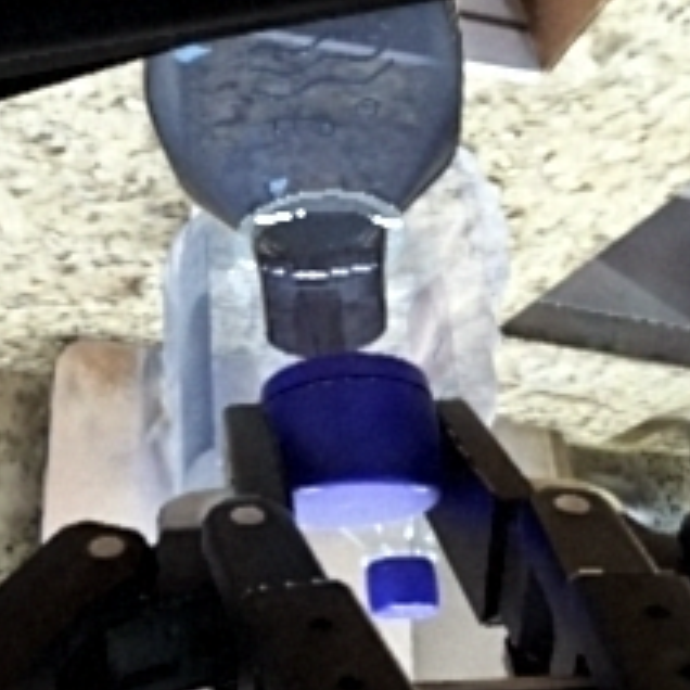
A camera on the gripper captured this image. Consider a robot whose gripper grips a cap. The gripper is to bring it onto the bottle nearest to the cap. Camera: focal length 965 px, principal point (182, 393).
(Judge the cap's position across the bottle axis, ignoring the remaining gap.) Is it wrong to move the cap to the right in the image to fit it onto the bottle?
Yes
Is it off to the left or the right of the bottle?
right
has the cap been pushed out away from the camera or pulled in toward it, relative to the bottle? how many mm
pulled in toward the camera, 4.9 mm
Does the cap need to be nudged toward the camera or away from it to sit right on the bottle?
Away from it
